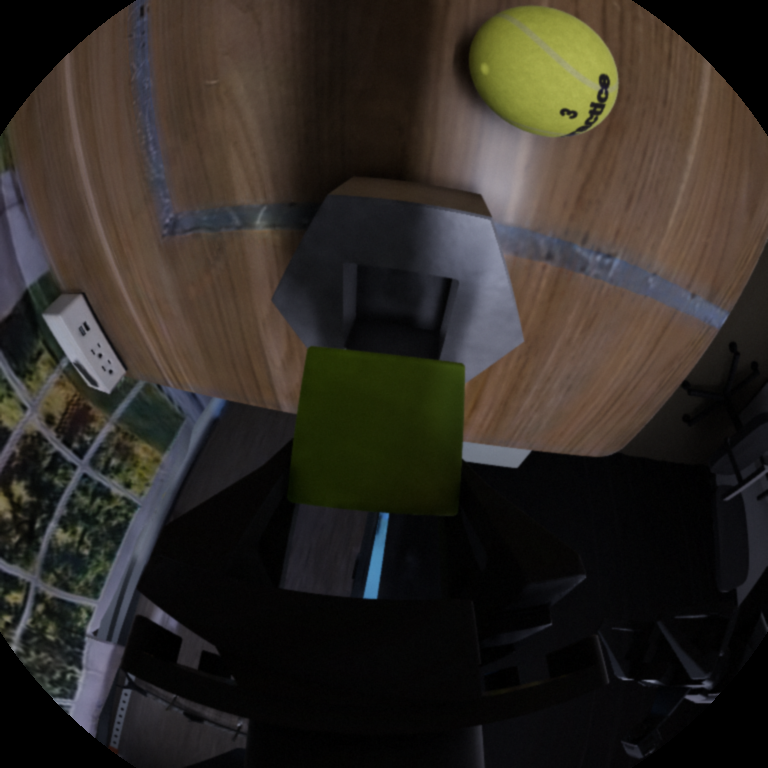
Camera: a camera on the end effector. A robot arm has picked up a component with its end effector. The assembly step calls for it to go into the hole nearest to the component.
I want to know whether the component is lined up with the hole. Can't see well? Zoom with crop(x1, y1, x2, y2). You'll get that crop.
crop(180, 210, 590, 620)
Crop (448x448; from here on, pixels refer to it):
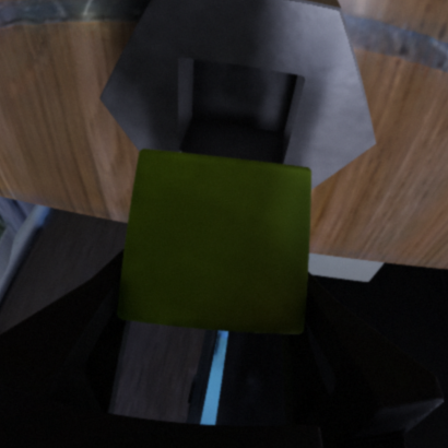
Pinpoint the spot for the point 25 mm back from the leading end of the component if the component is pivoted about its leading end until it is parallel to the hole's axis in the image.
x=208, y=231
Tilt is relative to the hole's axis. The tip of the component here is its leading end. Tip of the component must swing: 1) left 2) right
2
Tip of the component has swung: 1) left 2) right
1
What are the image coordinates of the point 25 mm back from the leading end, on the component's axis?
x=214, y=243
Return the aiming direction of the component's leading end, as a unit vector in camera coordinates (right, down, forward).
[0.09, -0.96, 0.26]
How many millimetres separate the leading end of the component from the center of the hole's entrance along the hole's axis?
45.2 mm
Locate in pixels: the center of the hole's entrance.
x=235, y=117
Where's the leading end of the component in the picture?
x=220, y=180
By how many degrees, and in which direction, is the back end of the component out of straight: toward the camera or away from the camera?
26°, away from the camera
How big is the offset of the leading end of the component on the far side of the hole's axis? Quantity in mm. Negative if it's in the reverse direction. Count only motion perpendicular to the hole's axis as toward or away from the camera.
-1.0
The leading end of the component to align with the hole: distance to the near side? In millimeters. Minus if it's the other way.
-1.0
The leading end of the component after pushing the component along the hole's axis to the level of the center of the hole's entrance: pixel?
x=236, y=115
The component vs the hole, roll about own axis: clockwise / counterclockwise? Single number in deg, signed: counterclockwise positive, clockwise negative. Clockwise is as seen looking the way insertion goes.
-4
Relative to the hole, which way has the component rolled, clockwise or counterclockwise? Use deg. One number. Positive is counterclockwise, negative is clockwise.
-4
